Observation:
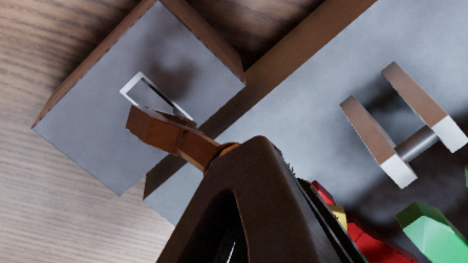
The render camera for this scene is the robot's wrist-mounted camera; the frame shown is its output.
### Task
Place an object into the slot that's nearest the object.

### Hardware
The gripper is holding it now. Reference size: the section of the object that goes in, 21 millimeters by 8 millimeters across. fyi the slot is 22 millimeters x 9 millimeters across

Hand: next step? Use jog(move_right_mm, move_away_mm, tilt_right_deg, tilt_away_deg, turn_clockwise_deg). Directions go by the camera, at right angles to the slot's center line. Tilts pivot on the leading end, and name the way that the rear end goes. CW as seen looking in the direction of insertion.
jog(0.6, -0.7, -21, 17, 24)
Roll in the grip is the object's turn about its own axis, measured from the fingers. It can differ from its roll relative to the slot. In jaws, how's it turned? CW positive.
-24°
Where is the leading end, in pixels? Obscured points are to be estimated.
(152, 119)
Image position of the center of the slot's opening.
(156, 105)
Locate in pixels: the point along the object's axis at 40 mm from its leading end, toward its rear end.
(201, 151)
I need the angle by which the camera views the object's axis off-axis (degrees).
23°
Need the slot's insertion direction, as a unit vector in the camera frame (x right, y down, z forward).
[-0.03, -0.46, 0.89]
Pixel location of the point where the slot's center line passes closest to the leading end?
(154, 118)
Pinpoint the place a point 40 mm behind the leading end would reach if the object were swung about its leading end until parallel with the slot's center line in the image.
(142, 185)
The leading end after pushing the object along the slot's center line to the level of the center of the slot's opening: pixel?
(154, 107)
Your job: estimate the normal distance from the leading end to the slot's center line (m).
0.001 m
